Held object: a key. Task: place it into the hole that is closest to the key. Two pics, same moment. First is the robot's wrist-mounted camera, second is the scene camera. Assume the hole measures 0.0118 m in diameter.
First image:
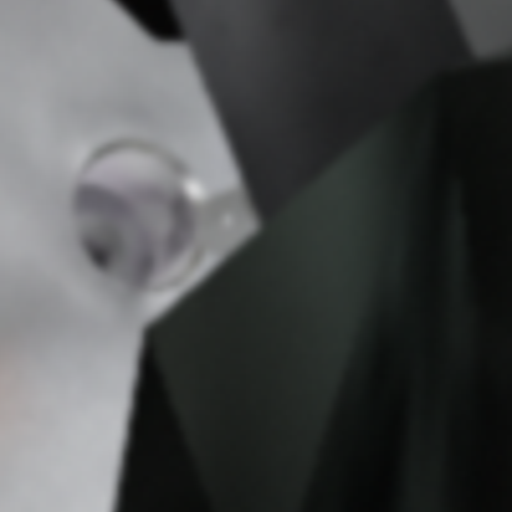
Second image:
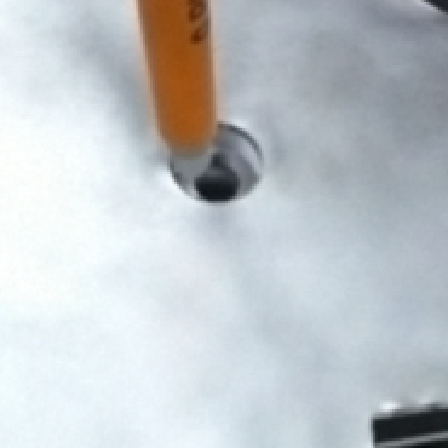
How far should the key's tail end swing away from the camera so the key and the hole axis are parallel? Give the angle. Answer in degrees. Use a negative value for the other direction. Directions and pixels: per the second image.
-1.3

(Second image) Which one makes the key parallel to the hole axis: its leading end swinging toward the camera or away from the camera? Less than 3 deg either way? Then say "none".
none

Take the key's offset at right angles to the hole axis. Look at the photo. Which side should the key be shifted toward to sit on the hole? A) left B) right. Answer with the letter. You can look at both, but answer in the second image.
B

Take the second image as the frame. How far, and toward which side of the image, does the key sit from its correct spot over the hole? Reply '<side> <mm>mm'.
left 3mm

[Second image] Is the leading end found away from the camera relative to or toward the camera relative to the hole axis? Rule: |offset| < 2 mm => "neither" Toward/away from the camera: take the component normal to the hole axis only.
toward

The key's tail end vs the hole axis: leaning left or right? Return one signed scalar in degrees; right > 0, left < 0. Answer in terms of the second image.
-1.7

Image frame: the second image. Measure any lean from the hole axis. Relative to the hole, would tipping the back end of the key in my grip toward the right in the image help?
Yes
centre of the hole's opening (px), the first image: (142, 214)
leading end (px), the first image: (215, 233)
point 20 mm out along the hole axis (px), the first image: (303, 100)
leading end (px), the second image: (191, 165)
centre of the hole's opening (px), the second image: (216, 162)
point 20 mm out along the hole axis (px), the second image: (216, 91)
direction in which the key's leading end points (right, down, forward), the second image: [-0.19, 0.35, 0.92]
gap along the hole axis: 5 mm
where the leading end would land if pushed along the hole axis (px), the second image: (192, 182)
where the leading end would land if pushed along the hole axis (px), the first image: (172, 263)
